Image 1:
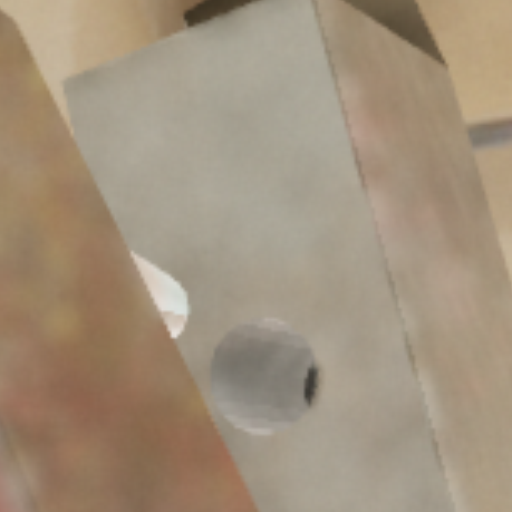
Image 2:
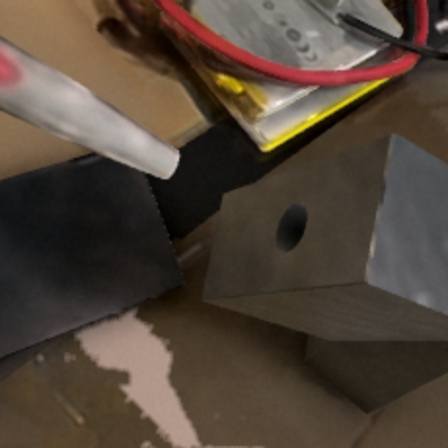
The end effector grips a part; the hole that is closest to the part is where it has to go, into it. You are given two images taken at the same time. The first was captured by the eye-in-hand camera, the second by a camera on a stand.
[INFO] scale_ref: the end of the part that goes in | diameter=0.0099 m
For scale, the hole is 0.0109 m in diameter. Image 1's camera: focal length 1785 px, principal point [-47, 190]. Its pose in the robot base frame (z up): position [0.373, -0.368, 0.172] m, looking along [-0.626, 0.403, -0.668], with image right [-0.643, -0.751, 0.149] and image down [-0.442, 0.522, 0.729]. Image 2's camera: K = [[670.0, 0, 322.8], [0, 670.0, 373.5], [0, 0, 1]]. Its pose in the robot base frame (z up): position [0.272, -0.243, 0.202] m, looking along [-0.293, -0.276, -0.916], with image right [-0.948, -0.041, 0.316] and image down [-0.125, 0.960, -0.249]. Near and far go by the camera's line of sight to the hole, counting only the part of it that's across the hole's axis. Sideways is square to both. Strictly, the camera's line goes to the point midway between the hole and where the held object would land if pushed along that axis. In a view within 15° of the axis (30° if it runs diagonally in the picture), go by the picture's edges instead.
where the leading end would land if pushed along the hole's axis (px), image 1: [286, 337]
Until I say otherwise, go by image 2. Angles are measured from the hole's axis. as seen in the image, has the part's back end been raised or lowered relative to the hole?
it's been raised.
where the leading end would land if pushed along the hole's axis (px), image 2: [286, 215]
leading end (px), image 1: [153, 309]
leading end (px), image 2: [171, 165]
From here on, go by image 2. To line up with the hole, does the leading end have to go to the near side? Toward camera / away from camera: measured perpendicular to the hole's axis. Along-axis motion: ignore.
yes
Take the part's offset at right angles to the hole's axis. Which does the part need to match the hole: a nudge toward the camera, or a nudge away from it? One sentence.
It needs a nudge toward the camera.
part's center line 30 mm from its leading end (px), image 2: [11, 80]
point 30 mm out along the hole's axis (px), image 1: [113, 352]
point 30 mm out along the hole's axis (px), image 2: [162, 173]
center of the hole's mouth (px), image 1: [262, 375]
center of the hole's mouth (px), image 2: [291, 227]
